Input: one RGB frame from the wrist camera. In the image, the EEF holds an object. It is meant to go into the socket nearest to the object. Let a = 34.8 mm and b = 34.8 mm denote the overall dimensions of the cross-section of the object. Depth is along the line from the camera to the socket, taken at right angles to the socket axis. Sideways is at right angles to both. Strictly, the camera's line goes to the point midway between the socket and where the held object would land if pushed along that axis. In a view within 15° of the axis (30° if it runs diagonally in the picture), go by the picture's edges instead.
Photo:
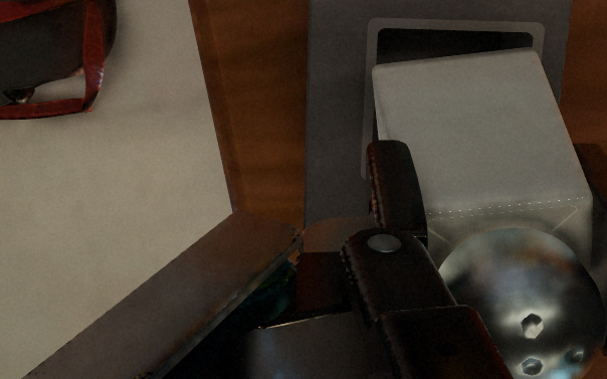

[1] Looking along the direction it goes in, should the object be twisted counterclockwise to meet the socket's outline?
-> No.
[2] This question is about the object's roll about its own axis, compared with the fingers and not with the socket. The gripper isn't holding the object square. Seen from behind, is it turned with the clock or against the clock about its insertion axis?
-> It's turned against the clock.
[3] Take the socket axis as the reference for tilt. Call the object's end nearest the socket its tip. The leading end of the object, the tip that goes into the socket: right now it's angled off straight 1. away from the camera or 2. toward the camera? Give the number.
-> 2
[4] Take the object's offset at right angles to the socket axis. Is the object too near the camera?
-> No
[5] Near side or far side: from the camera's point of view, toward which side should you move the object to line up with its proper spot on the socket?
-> Near side
